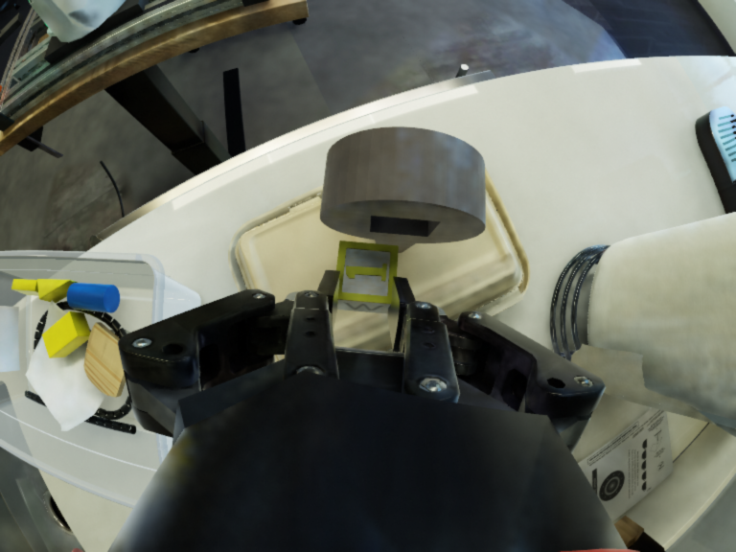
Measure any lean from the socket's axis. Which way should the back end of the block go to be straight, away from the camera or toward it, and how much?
Away from the camera, 10 degrees.

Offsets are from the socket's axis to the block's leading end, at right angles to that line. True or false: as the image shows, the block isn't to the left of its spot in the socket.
False

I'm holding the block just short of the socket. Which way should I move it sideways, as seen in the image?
Right.

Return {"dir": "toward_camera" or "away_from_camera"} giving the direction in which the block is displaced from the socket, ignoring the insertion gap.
{"dir": "away_from_camera"}

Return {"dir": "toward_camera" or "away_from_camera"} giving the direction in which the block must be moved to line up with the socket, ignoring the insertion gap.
{"dir": "toward_camera"}

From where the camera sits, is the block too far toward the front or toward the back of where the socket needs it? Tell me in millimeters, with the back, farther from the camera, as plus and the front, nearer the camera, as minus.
+14.7 mm
